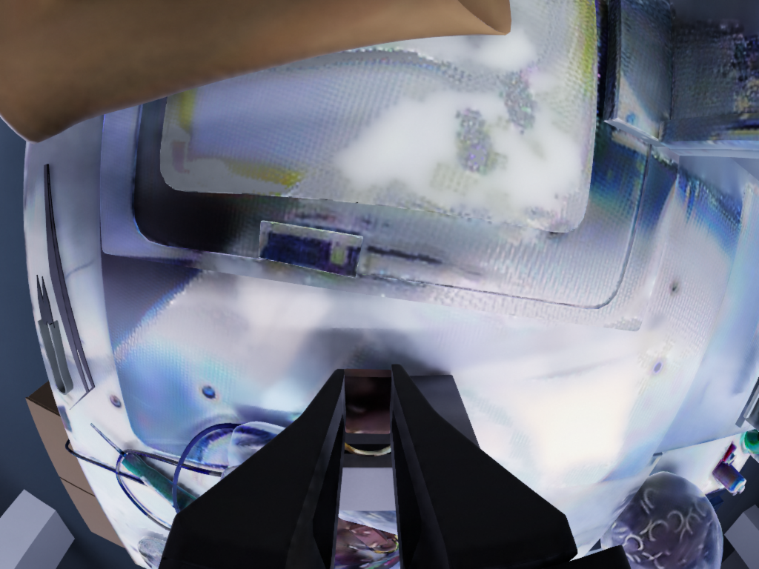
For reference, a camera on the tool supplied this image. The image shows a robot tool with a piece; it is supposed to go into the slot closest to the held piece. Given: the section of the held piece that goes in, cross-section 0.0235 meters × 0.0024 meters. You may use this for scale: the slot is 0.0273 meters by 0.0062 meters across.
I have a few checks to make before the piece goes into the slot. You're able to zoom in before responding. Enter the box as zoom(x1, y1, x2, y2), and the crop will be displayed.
zoom(300, 300, 480, 480)
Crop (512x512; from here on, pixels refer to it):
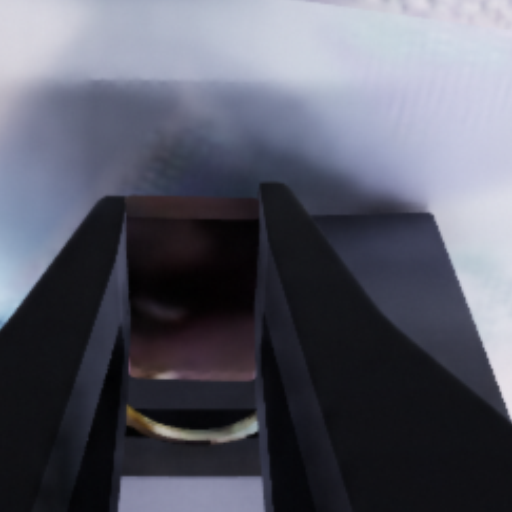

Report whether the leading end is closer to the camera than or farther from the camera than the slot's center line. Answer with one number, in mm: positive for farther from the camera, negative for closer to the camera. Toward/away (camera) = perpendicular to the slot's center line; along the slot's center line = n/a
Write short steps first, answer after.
Leading end at (194, 442), slot at (193, 423)
Gap along the axis ≈ 0.3 mm
Pushed straight in, it lands at (194, 444)
Its miss has a component of 20.6 px closer to the camera
Scale that way ≈ 4.69 px/mm
Offset = 20.6 / 4.69 = 4.4 mm
So: -4.4

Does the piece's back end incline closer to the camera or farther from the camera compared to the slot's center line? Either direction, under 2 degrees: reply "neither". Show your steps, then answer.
If it were straight, the piece would be seen about 45° from end-on
It's seen about 33° from end-on
Its back end leans 45 - 33 = 12° closer to the camera, so its leading end points farther from the camera
So: closer

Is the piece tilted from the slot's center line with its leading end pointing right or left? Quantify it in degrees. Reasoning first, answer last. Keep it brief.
Leading end at (194, 442)
30 mm back along its center line: (192, 307)
If it were straight, that would be at (191, 273)
The difference has a component of 0.3 px right
At about 8.16 px/mm, that's 0.3 / 8.16 = 0.0 mm
Its back end leans asin(0.0 / 30) = 0° that way
So: 0 degrees
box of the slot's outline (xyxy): [99, 408, 287, 437]
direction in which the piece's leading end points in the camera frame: [-0.02, 0.88, 0.48]
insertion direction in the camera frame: [-0.01, 0.96, 0.29]
